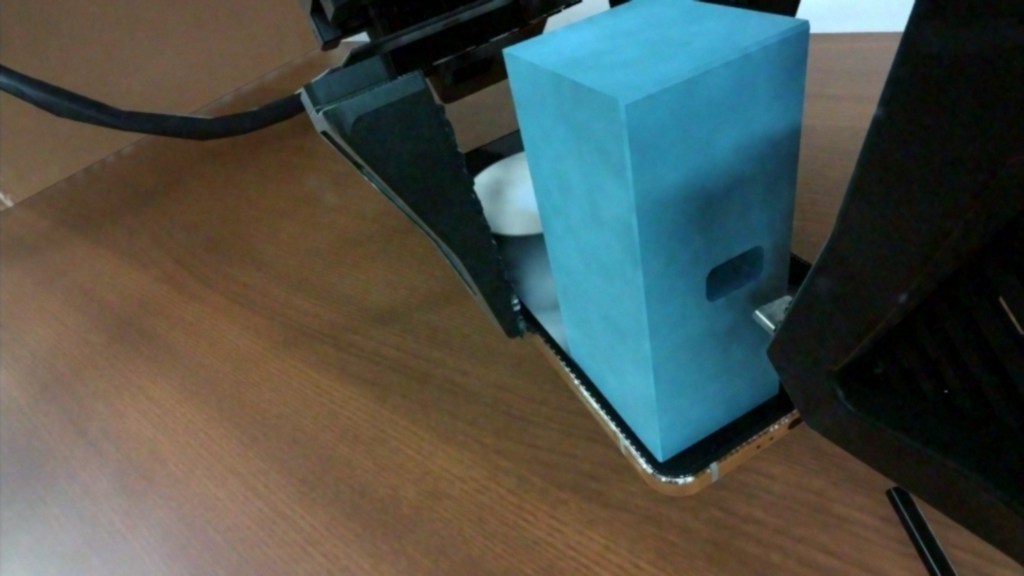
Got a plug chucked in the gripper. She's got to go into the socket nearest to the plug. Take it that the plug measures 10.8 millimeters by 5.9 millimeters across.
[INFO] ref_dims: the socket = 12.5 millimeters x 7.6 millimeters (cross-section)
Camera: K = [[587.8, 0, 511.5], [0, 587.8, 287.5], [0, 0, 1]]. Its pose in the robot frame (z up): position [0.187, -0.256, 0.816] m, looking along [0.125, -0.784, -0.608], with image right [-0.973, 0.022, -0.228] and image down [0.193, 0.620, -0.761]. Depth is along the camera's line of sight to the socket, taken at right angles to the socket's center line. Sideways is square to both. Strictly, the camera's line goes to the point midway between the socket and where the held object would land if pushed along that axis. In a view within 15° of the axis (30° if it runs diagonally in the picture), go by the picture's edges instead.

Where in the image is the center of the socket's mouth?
(735, 274)
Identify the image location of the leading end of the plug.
(770, 305)
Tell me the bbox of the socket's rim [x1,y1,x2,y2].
[705, 245, 763, 301]
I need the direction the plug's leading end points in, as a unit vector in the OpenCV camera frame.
[-0.47, -0.63, 0.62]
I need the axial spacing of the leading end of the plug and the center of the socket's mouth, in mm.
8.0
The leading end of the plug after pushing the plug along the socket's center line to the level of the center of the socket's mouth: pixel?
(735, 282)
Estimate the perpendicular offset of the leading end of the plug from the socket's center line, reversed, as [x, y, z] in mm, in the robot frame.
[0.1, 0.1, 2.0]
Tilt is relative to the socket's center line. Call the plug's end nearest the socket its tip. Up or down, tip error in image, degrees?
Up 7.3°
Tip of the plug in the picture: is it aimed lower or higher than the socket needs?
higher
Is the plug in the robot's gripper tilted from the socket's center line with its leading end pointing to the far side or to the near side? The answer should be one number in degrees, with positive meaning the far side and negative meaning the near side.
-9.7
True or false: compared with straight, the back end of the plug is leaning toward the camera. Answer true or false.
false
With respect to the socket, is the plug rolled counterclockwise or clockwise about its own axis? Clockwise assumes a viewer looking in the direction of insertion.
clockwise
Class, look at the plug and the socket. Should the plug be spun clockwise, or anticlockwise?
anticlockwise
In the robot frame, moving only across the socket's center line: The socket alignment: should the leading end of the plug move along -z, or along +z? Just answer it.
+z
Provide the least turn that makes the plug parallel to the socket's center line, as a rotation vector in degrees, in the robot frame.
[11, 5, 0]
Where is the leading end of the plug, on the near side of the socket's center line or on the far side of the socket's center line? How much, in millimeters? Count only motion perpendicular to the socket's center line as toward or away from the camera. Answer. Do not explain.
1.7 mm to the far side
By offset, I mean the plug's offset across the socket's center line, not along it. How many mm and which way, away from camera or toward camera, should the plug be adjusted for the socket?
1.7 mm toward the camera.
